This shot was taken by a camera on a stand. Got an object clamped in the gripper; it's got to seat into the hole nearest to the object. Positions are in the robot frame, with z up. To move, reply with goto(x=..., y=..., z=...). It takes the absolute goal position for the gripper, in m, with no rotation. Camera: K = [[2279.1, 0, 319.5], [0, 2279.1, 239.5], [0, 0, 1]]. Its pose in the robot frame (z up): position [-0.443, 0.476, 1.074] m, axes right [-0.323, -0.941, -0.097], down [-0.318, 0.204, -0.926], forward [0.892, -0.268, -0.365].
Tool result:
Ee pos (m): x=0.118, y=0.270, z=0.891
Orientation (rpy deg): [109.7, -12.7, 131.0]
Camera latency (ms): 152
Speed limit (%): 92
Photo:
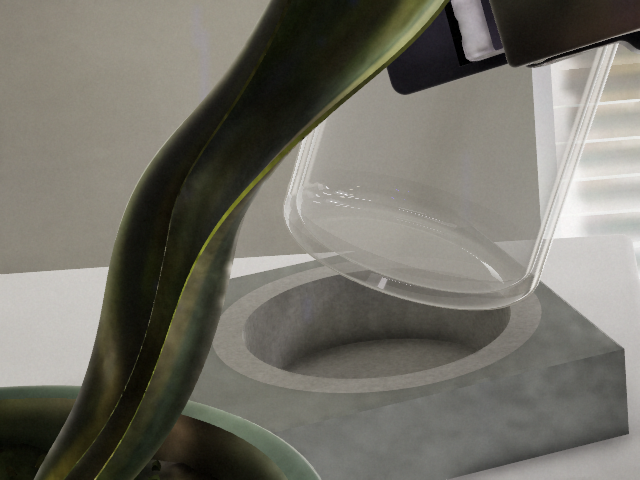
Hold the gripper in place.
goto(x=0.118, y=0.270, z=0.891)

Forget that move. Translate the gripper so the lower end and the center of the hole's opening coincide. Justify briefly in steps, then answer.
Now at x=0.118, y=0.270, z=0.891
Move by x=0.002, y=0.010, z=-0.017
x: 0.118 + 0.002 = 0.120
y: 0.270 + 0.010 = 0.280
z: 0.891 - 0.017 = 0.874
Answer: goto(x=0.120, y=0.280, z=0.874)

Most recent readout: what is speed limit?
92%
